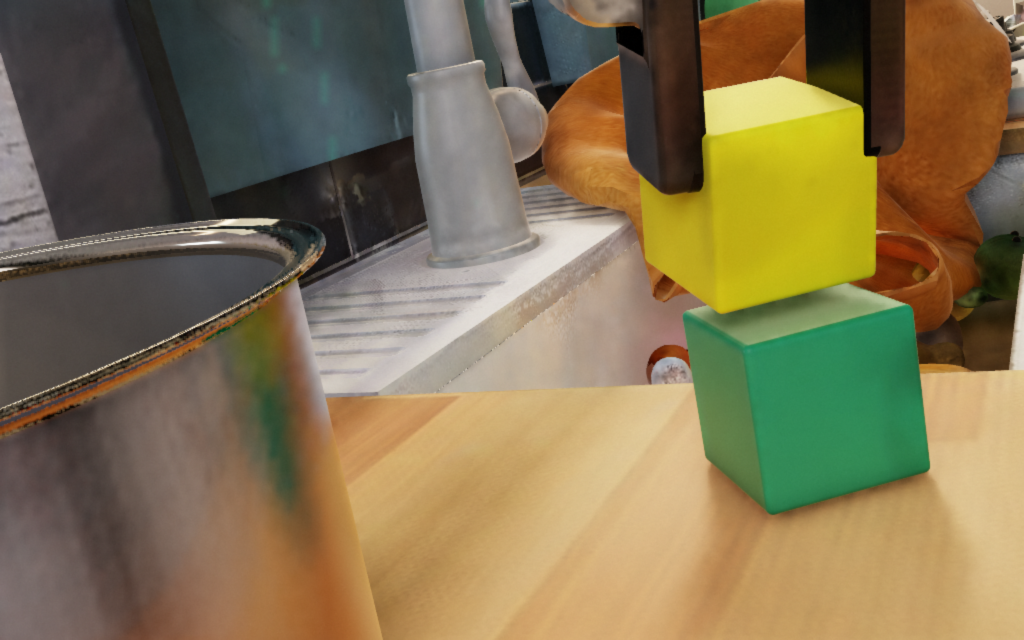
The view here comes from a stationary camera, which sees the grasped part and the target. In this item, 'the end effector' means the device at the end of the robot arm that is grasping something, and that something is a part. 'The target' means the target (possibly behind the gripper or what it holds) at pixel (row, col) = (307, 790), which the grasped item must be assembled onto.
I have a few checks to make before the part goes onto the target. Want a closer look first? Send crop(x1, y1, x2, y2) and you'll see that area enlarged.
crop(560, 40, 1000, 480)
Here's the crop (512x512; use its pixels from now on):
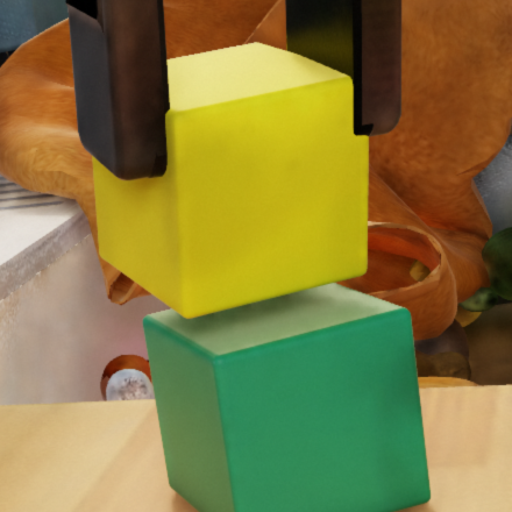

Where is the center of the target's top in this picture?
(267, 311)

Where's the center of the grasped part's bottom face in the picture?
(227, 267)

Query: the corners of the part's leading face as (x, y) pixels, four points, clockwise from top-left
(97, 258), (262, 220), (370, 276), (185, 322)

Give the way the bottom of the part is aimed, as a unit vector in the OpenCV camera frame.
[0.12, 0.91, 0.40]

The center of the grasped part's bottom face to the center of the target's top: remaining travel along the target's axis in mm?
6.1 mm

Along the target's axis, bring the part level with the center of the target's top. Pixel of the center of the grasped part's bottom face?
(232, 305)

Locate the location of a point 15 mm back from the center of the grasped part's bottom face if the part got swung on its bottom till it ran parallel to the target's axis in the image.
(212, 168)

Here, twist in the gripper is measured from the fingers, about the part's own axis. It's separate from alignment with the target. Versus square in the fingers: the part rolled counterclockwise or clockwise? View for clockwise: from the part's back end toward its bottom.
counterclockwise

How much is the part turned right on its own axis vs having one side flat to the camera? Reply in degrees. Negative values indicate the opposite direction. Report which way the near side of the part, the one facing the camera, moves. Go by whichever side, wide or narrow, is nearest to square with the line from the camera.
29

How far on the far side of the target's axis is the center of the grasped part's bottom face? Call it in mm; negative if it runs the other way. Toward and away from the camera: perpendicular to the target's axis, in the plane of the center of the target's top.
5.7

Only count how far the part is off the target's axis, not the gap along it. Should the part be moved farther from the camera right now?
No

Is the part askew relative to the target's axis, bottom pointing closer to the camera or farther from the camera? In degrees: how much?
8° farther

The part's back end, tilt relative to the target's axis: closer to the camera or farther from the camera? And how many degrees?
8° closer

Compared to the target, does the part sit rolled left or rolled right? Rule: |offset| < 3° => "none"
right

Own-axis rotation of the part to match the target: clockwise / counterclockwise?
clockwise
